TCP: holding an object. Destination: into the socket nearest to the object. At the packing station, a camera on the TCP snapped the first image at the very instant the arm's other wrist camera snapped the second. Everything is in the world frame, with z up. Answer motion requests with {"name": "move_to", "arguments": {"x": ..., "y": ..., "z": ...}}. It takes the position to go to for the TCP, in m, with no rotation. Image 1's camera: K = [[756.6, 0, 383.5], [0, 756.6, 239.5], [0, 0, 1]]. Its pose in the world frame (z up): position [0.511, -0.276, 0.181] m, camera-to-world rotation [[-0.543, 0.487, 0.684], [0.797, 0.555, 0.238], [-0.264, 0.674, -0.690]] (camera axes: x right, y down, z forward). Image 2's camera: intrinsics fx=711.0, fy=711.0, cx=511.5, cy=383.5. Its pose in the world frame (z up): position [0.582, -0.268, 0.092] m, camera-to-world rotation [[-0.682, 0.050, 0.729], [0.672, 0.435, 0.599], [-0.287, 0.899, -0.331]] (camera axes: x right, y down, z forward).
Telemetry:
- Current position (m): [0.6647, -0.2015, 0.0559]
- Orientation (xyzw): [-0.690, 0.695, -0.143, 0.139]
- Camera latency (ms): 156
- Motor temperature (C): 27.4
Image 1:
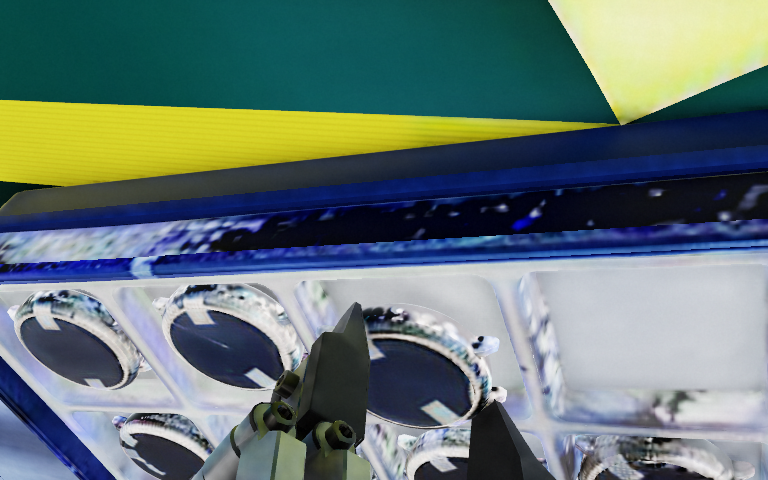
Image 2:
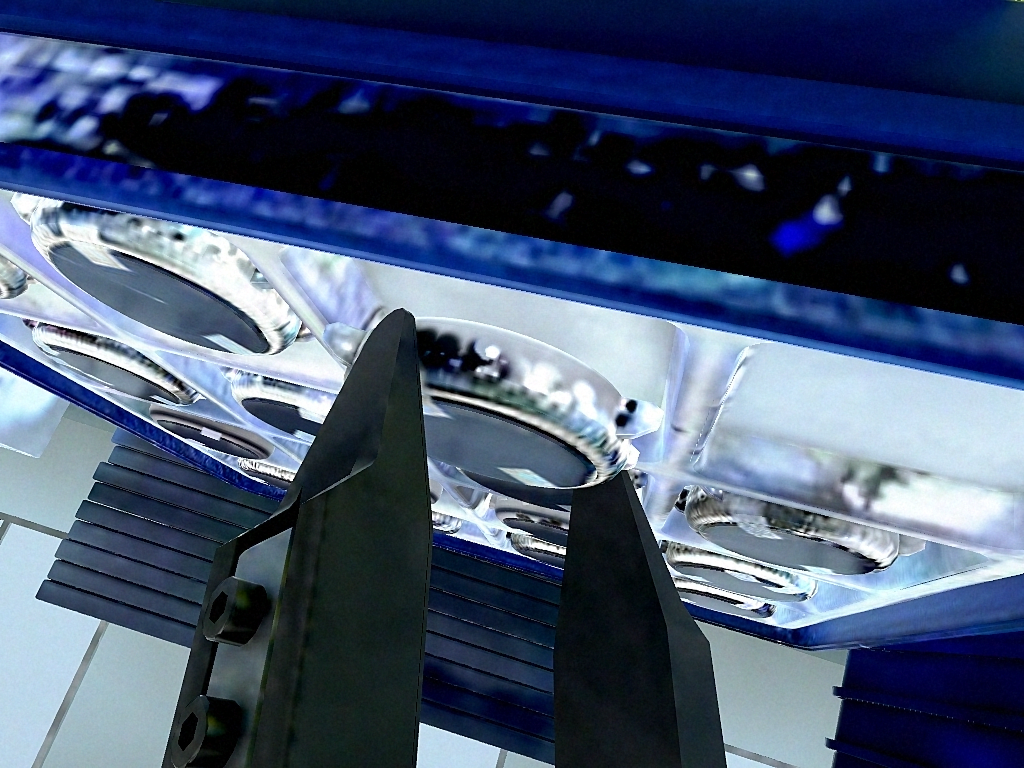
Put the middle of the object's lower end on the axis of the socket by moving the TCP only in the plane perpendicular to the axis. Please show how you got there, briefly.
Now at [0.6647, -0.2015, 0.0559]
Move by [0.0019, 0.0014, 0.0000]
x: 0.6647 + 0.0019 = 0.6666
y: -0.2015 + 0.0014 = -0.2001
z: 0.0559 + 0.0000 = 0.0559
Final answer: {"name": "move_to", "arguments": {"x": 0.6666, "y": -0.2001, "z": 0.0559}}

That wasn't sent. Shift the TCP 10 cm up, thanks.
{"name": "move_to", "arguments": {"x": 0.6647, "y": -0.2015, "z": 0.1559}}

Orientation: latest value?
[-0.690, 0.695, -0.143, 0.139]
